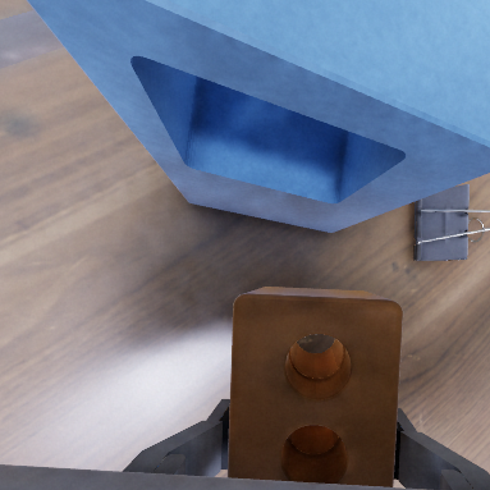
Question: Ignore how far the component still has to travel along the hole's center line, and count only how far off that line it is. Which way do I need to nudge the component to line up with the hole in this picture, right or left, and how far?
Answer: Left, 19.3 mm
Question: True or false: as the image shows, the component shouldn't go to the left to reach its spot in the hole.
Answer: False
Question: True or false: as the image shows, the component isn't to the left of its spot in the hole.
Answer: True
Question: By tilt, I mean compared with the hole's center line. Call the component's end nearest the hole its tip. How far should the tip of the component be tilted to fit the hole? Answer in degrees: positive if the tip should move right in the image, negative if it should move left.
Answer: +5.7°
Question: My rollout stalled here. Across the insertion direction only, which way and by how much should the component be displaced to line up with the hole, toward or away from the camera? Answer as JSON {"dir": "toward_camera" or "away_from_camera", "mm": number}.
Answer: {"dir": "toward_camera", "mm": 21.3}
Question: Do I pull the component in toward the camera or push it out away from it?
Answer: Pull it in toward the camera, 21.3 mm.
